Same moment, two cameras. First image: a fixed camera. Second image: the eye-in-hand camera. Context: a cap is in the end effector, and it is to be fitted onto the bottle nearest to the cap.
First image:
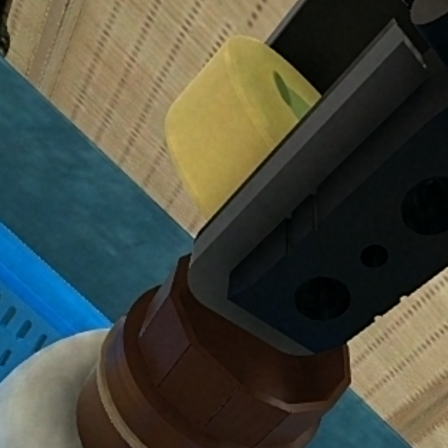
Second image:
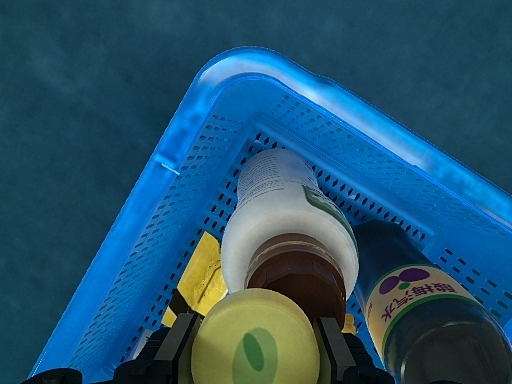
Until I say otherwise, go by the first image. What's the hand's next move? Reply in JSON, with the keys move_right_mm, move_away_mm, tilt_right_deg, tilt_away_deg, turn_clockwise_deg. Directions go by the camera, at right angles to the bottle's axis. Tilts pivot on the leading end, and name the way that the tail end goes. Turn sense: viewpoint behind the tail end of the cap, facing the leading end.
{"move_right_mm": 11.8, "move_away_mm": -11.3, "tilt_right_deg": -10, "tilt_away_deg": -5, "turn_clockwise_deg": 0}
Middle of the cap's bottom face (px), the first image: (266, 211)
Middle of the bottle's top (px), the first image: (271, 324)
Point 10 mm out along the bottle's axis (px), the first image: (306, 285)
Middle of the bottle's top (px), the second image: (298, 313)
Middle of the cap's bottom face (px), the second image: (256, 345)
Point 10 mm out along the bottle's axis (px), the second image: (301, 328)
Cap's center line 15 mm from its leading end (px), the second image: (254, 364)
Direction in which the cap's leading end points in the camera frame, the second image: [0.03, -0.03, 1.00]
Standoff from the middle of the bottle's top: 9.4 mm
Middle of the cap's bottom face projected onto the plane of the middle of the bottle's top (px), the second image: (256, 330)
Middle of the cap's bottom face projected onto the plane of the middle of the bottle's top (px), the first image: (238, 250)
